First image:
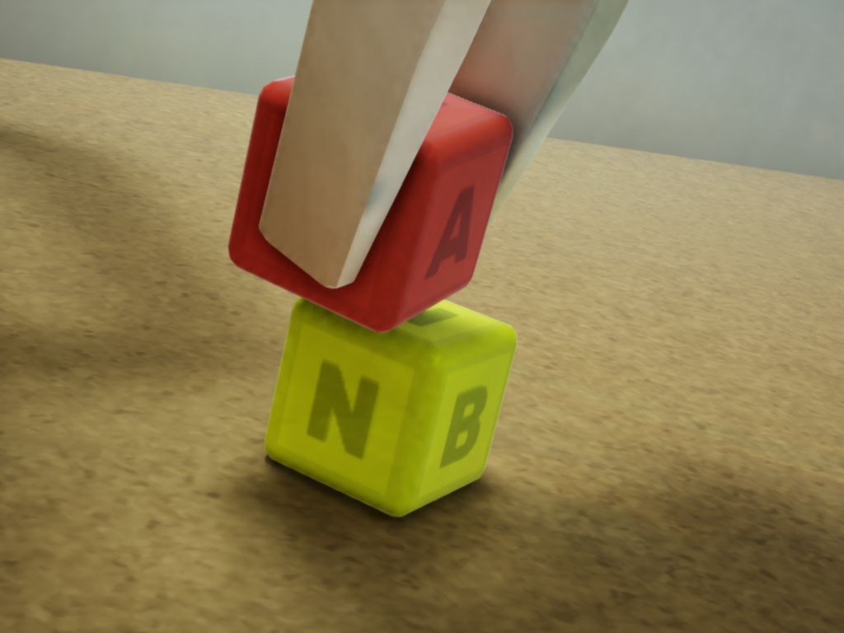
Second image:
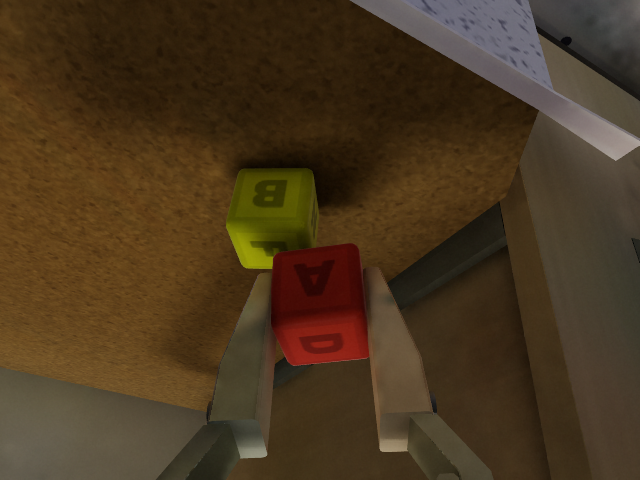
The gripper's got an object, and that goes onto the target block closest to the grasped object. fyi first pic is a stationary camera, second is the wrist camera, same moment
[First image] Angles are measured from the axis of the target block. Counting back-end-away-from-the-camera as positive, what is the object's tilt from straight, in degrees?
-8 degrees
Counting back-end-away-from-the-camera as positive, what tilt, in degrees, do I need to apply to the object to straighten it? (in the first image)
8 degrees
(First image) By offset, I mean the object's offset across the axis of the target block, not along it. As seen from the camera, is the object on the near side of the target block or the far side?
near
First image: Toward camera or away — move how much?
18.8 mm away from the camera.
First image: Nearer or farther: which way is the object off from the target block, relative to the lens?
Nearer
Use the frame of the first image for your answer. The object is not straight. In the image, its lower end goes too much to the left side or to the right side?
left
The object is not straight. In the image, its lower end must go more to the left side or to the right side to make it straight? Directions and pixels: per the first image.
right
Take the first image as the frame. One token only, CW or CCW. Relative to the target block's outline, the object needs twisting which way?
CW
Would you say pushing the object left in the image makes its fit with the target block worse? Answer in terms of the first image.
Yes
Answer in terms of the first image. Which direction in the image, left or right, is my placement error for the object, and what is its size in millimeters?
Left, 12.3 mm
